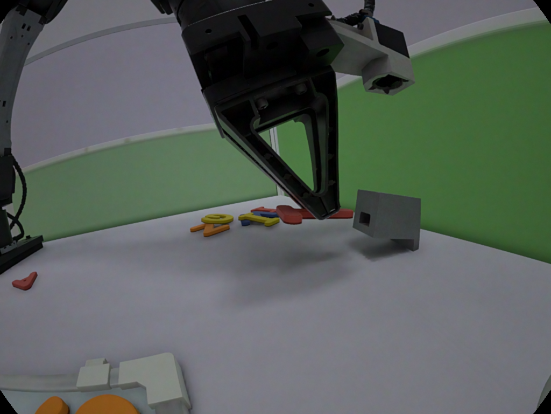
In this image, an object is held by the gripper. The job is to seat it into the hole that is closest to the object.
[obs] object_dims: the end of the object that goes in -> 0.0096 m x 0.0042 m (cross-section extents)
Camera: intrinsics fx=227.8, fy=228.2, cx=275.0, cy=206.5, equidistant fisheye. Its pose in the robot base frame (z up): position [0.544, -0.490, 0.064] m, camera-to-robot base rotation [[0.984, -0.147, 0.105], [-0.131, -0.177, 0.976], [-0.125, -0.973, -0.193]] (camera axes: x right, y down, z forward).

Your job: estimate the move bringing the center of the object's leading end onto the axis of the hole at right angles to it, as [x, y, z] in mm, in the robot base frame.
[-0.7, 2.1, -3.0]

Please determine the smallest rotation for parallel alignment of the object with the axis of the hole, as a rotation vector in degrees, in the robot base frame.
[0, 4, -1]

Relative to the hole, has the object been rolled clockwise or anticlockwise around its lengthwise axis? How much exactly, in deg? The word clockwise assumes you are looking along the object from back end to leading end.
Unclear from this view: somewhere between 6 deg clockwise and 23 deg anticlockwise. A closer look or another angle would help.

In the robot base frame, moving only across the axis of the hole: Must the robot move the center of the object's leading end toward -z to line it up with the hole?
Yes

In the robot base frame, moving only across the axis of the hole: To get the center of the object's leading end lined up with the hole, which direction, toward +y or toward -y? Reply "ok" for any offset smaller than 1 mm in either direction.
+y

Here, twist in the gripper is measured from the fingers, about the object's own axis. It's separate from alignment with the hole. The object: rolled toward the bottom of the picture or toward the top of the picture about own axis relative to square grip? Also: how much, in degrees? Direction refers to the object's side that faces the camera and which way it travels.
Can't tell exactly from this view: somewhere between 18 deg up and 11 deg down. I'd look again from closer, or from another side.

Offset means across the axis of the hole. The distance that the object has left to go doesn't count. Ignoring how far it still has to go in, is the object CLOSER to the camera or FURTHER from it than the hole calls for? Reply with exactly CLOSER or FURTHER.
CLOSER

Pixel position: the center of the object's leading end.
[352, 213]

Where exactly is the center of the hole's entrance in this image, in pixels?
[364, 218]

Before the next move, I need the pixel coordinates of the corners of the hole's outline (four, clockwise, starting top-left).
[360, 211], [370, 214], [368, 227], [358, 222]

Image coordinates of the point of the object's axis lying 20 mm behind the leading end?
[321, 213]

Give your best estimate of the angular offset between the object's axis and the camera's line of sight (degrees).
62

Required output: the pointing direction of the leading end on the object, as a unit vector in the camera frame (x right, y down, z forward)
[0.99, 0.00, 0.15]

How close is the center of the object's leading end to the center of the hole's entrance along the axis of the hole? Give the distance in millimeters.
10.4 mm

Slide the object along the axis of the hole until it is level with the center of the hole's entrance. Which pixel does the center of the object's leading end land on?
[367, 214]
